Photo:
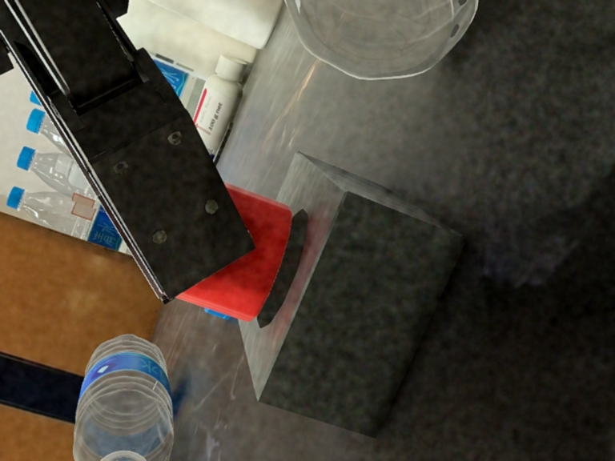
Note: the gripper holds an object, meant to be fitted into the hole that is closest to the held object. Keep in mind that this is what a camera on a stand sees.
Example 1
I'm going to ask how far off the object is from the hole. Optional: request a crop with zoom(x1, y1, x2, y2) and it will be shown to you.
zoom(120, 100, 360, 340)
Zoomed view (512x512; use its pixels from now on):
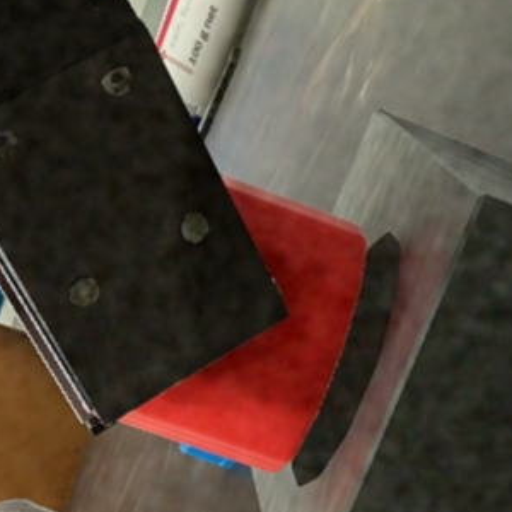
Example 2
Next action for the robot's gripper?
Swing the object's tail end 4° towards the camera, pivoting on its leading end. Then slide it straight in.
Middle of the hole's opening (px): (344, 358)
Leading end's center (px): (323, 350)
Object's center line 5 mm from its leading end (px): (289, 338)
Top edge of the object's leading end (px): (365, 226)
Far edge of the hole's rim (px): (317, 348)
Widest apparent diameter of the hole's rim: 269 px
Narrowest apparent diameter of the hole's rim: 61 px
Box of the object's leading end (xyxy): [279, 227, 370, 475]
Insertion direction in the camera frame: [0.91, 0.35, 0.24]
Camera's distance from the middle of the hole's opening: 22.1 cm
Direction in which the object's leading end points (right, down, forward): [0.93, 0.32, 0.17]
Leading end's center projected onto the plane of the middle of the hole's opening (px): (343, 358)
